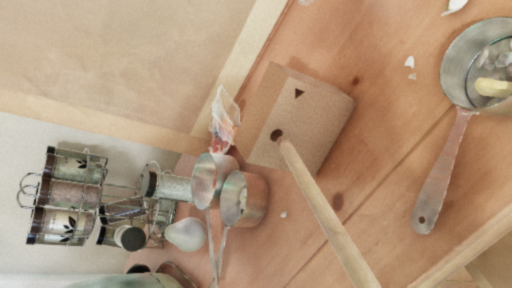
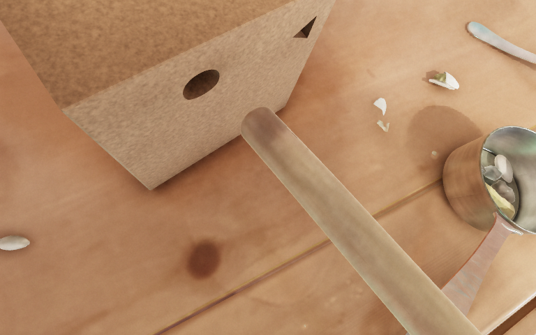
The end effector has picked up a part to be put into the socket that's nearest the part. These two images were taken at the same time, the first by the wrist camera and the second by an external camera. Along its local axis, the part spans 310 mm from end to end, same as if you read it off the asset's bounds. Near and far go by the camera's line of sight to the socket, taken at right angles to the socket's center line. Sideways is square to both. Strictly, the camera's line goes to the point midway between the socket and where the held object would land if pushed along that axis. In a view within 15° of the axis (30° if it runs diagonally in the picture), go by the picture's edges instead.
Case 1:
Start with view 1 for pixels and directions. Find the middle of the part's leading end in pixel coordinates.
(281, 140)
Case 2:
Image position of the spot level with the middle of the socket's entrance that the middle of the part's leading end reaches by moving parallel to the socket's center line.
(273, 130)
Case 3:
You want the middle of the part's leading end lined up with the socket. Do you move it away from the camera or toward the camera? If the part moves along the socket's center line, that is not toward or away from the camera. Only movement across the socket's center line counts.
Away
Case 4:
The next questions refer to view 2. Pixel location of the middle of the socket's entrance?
(201, 85)
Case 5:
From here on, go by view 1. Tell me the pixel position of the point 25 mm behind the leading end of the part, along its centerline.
(289, 153)
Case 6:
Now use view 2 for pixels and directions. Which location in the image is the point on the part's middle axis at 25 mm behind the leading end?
(307, 179)
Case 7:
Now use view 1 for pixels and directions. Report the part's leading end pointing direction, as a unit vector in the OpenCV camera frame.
[-0.19, -0.45, 0.87]
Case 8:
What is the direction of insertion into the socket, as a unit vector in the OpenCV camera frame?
[-0.35, -0.49, 0.80]
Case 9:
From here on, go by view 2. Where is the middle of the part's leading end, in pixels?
(251, 116)
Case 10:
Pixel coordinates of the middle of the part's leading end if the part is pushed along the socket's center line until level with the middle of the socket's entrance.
(212, 67)
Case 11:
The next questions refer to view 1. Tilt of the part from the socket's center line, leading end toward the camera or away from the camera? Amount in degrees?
9 deg away
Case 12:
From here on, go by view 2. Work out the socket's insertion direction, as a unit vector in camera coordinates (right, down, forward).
[-0.60, -0.79, 0.12]
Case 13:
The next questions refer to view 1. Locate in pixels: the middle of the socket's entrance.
(276, 135)
